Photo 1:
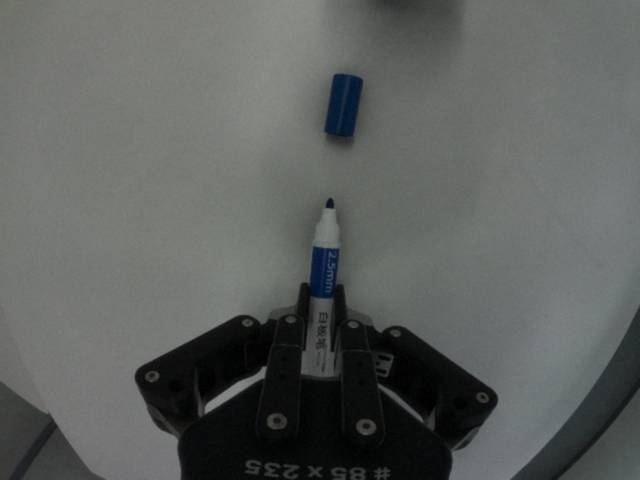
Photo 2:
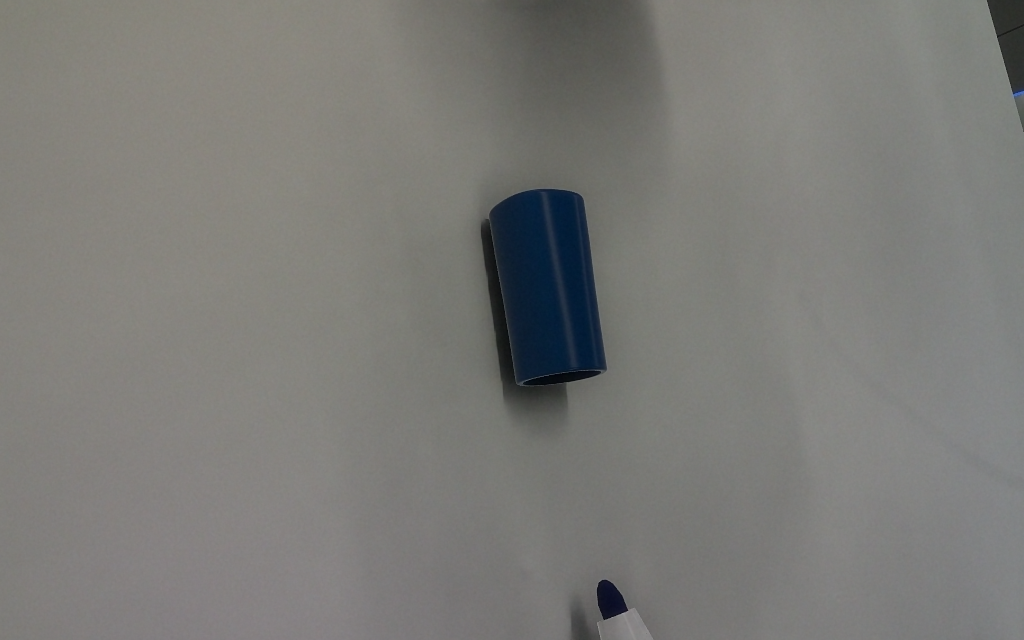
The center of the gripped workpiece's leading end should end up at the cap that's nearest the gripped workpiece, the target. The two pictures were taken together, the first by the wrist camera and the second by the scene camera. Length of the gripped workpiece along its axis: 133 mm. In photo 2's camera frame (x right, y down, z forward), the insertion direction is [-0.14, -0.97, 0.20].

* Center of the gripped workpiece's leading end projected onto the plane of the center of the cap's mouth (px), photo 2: (571, 377)
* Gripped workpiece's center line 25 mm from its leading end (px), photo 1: (326, 243)

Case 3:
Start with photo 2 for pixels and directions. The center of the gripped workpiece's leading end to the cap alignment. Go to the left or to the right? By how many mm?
1.6 mm left

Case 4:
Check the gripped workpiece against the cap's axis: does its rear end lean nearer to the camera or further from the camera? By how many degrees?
7 degrees nearer

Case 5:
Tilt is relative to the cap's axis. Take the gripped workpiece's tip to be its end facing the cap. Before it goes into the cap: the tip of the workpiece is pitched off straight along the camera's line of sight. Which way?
Away from the lens
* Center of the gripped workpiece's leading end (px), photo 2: (602, 579)
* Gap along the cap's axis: 34.6 mm
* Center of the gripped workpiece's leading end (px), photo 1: (330, 197)
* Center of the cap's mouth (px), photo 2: (561, 378)
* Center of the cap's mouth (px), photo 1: (338, 135)
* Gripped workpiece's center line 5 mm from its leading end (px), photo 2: (613, 609)
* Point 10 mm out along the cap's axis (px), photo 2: (570, 435)

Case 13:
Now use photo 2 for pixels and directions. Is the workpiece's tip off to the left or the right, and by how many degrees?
The left, 13°
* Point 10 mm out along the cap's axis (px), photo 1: (335, 153)
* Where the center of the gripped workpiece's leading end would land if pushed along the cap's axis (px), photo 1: (341, 135)

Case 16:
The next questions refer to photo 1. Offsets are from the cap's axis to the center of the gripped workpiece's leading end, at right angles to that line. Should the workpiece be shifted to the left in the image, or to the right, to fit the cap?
It should be shifted to the left.
